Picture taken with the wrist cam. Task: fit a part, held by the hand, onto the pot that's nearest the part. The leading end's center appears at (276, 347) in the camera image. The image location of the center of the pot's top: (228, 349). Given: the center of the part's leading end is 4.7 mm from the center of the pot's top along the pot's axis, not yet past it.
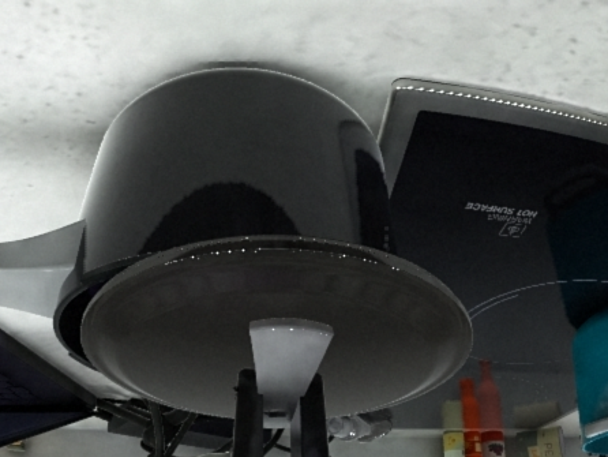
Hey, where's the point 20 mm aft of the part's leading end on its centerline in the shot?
(275, 411)
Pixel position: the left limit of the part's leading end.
(92, 342)
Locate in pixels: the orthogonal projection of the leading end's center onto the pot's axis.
(228, 362)
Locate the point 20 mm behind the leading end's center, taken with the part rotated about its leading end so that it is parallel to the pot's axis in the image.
(275, 413)
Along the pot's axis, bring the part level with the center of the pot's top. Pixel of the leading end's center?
(276, 332)
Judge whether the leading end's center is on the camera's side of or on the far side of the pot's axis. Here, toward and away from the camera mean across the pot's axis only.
camera's side
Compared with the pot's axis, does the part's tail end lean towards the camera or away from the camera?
towards
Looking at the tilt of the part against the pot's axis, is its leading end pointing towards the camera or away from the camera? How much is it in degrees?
away, 4.0°
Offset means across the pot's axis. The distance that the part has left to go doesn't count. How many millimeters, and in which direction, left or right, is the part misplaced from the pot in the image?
14.6 mm, right
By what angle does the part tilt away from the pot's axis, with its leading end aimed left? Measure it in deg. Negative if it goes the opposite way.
0.3
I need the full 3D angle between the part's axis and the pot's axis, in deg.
4.1°
